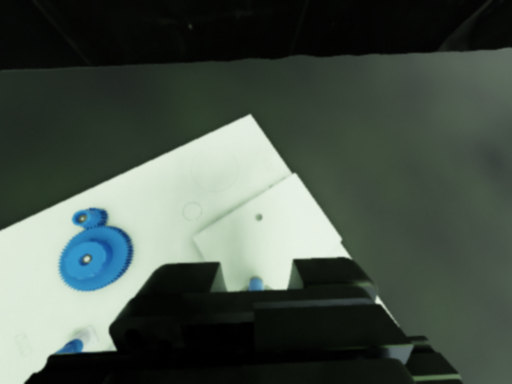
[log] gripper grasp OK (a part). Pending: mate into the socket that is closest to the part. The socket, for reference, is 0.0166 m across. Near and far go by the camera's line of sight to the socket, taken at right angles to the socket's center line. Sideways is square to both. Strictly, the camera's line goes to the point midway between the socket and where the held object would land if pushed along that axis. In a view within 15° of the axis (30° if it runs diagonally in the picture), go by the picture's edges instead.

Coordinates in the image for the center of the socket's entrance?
(255, 284)
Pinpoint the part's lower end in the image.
(256, 286)
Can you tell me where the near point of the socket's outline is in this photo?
(252, 276)
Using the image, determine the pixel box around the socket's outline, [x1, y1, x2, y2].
[248, 275, 263, 292]
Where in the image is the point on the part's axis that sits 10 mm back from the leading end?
(256, 289)
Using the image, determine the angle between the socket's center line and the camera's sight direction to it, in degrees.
20 degrees
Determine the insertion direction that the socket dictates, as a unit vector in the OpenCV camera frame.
[-0.15, 0.22, 0.96]
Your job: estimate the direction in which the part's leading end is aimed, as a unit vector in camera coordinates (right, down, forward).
[-0.01, 0.22, 0.98]
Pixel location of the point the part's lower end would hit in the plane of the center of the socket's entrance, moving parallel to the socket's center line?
(255, 284)
